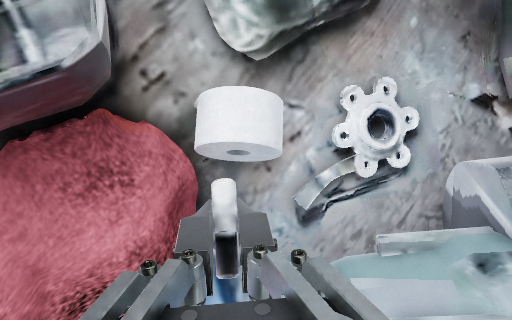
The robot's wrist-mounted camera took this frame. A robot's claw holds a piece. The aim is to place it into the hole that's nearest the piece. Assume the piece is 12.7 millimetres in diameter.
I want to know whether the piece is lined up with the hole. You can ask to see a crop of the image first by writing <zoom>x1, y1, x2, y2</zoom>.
<zoom>150, 110, 340, 300</zoom>
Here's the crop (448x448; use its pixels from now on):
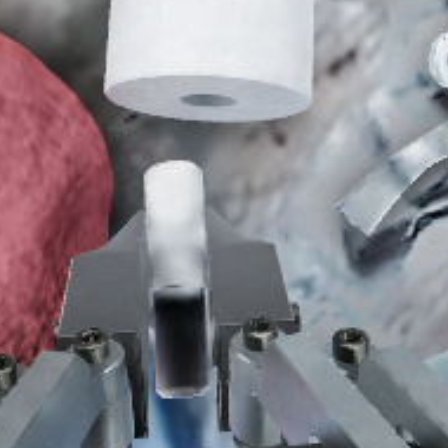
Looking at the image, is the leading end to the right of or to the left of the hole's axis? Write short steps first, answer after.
Leading end at (173, 167), hole at (208, 100)
Gap along the axis ≈ 16.5 mm
Pushed straight in, it lands at (177, 95)
Its miss has a component of 31.2 px to the left
Scale that way ≈ 4.36 px/mm
Offset = 31.2 / 4.36 = 7.2 mm
Final answer: Left
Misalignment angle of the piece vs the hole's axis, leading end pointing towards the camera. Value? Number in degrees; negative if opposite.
-8
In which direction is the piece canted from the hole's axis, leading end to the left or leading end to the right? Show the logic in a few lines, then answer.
Leading end at (173, 167)
30 mm back along its center line: (179, 303)
If it were straight, that would be at (166, 304)
The difference has a component of 13.8 px to the right
At about 4.69 px/mm, that's 13.8 / 4.69 = 2.9 mm
Its rear end leans asin(2.9 / 30) = 6° that way, so its leading end points to the left
Final answer: Left
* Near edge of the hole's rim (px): (209, 94)
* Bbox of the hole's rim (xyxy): [179, 94, 237, 107]
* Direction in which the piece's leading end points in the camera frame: [-0.07, -0.94, 0.33]
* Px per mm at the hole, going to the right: 4.3
